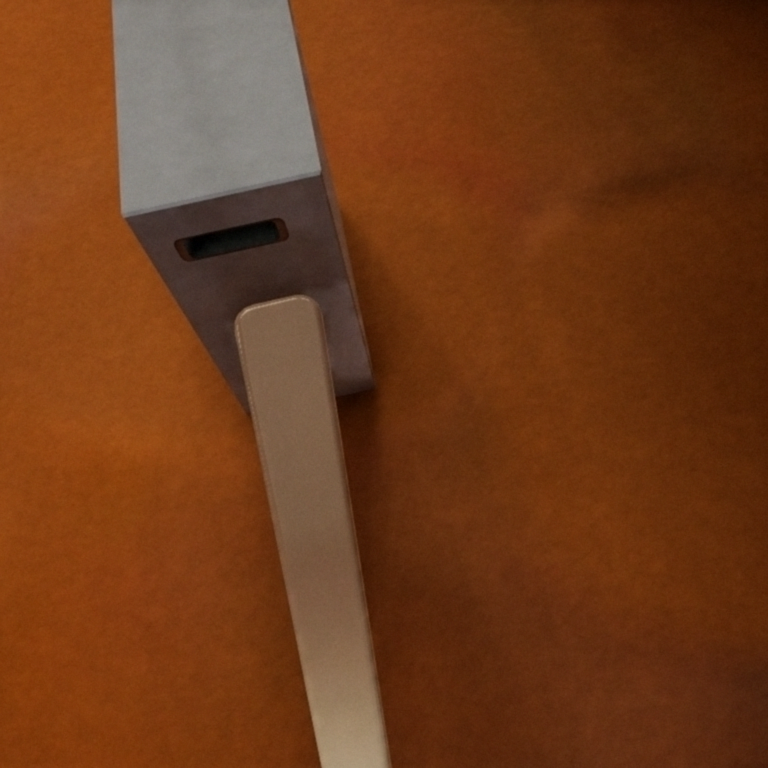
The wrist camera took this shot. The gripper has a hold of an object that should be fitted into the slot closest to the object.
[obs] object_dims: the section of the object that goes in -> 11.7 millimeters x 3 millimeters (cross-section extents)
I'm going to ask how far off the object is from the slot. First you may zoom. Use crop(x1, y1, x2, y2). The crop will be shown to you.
crop(0, 100, 450, 550)
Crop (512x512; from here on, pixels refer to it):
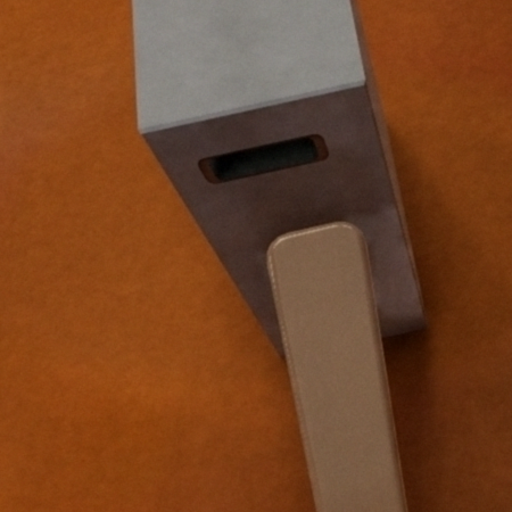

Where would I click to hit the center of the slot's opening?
[264, 159]

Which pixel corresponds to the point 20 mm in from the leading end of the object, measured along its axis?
[340, 386]

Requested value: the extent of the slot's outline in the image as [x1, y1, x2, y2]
[206, 136, 320, 181]

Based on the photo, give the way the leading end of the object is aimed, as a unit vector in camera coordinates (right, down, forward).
[-0.21, -0.89, 0.40]

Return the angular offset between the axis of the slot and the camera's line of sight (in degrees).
51.1

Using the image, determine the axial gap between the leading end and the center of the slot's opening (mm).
11.4

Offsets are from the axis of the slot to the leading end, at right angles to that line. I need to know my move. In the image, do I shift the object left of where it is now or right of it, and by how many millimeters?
Left of it, 4.7 mm

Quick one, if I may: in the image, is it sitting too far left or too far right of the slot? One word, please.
right

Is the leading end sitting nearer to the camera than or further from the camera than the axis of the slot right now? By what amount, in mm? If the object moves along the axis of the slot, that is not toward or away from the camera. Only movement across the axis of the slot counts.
0.2 mm further

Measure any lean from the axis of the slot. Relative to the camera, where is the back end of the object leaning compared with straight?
Away from the camera

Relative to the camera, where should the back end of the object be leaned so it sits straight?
Toward the camera

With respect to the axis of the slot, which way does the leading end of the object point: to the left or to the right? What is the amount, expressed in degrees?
1.4° left

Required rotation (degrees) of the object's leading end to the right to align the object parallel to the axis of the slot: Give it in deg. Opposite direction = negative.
1.4
